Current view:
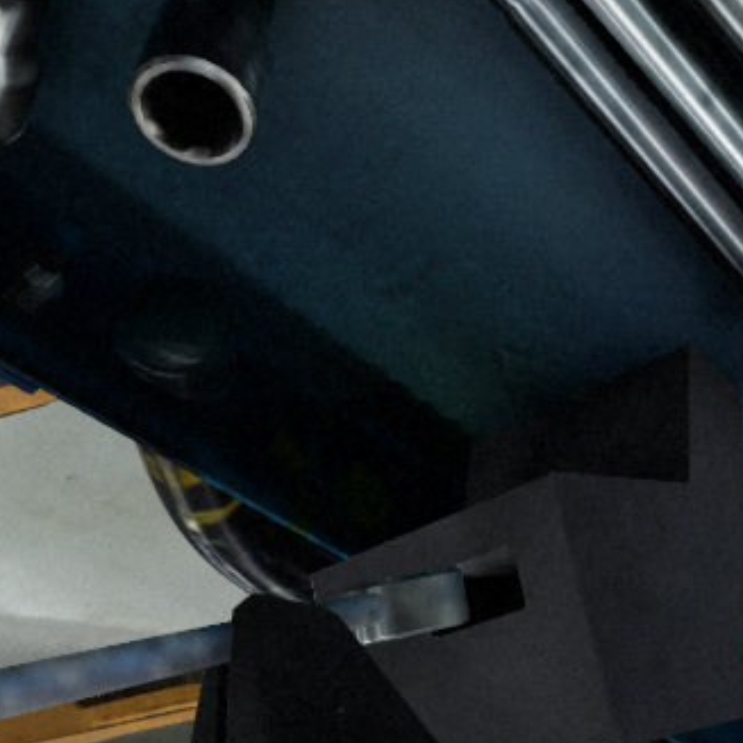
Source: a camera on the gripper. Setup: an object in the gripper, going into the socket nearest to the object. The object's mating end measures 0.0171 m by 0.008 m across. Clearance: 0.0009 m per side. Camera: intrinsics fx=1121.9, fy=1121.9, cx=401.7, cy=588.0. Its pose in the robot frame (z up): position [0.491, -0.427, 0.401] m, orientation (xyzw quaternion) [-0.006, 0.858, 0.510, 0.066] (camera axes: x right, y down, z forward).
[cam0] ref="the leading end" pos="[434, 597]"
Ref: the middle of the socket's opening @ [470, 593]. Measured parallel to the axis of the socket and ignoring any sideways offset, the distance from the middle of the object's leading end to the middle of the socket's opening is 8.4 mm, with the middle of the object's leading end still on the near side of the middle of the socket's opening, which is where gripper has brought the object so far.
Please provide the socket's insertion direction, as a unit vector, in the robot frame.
[-0.58, 0.67, -0.45]

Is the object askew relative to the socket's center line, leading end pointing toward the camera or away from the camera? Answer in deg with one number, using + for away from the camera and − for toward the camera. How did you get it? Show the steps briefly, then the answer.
Leading end at [434, 597]
50 mm back along its center line: [215, 648]
If it were straight, that would be at [146, 611]
The difference has a component of 58.2 px toward the camera
At about 5.51 px/mm, that's 58.2 / 5.51 = 10.6 mm
Its back end leans asin(10.6 / 50) = 12° that way, so its leading end points away from the camera
Final answer: +12

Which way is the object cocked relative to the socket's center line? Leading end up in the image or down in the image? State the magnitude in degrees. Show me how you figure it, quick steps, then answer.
Leading end at [434, 597]
50 mm back along its center line: [215, 648]
If it were straight, that would be at [146, 611]
The difference has a component of 38.7 px down in the image
At about 9.08 px/mm, that's 38.7 / 9.08 = 4.3 mm
Its back end leans asin(4.3 / 50) = 5° that way, so its leading end points up in the image
Final answer: Up, 5°

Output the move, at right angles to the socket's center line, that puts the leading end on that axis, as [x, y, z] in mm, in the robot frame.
[-0.1, -0.2, -0.3]

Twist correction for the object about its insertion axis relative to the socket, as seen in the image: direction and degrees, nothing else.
counterclockwise 8°

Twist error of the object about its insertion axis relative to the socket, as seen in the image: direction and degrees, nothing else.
clockwise 8°

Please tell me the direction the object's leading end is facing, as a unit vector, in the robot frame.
[-0.39, 0.74, -0.56]

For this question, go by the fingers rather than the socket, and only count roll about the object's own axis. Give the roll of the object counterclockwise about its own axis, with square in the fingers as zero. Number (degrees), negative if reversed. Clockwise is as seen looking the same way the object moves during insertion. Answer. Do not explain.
-20
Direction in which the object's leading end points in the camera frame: [0.49, -0.10, 0.86]
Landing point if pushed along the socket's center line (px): [470, 595]
